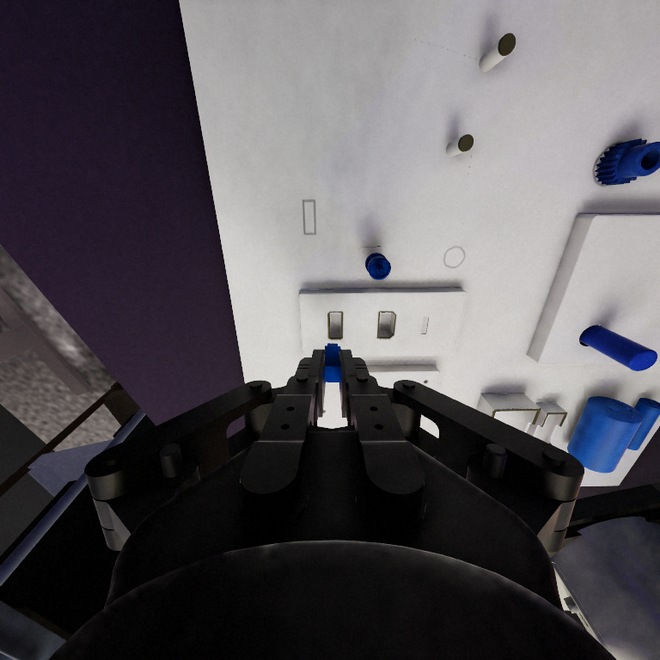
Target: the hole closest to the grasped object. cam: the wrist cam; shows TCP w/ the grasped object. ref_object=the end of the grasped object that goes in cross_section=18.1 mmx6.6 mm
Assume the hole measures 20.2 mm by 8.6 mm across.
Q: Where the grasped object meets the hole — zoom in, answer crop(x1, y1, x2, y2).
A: crop(270, 280, 380, 390)
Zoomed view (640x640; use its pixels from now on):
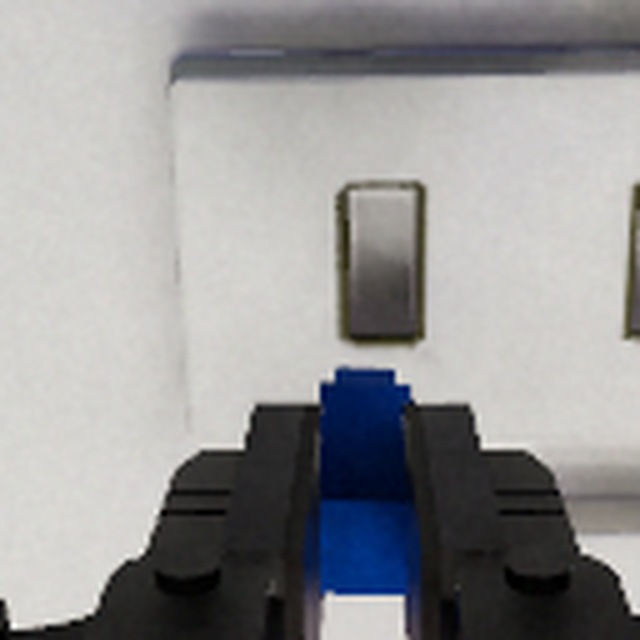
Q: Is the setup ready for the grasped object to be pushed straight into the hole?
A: No. Swing the grasped object's rear end 9° further from the camera, pivoting on its leading end. Shift the grasped object 3 mm to the right and 8 mm nearer to the camera. Then push it straight in.
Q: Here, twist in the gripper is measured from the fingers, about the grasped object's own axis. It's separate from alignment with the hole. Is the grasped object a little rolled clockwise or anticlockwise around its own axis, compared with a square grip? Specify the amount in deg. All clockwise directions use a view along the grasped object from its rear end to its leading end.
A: 0°
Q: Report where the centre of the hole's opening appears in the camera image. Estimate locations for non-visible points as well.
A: (382, 265)
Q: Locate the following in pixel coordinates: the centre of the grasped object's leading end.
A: (365, 443)
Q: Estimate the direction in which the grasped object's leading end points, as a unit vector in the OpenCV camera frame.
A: [0.00, -0.28, 0.96]
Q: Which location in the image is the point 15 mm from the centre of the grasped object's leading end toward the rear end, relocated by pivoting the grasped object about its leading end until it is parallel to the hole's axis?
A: (369, 520)
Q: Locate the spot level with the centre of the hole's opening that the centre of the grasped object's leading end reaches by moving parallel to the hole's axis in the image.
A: (359, 321)
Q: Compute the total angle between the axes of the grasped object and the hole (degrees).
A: 9
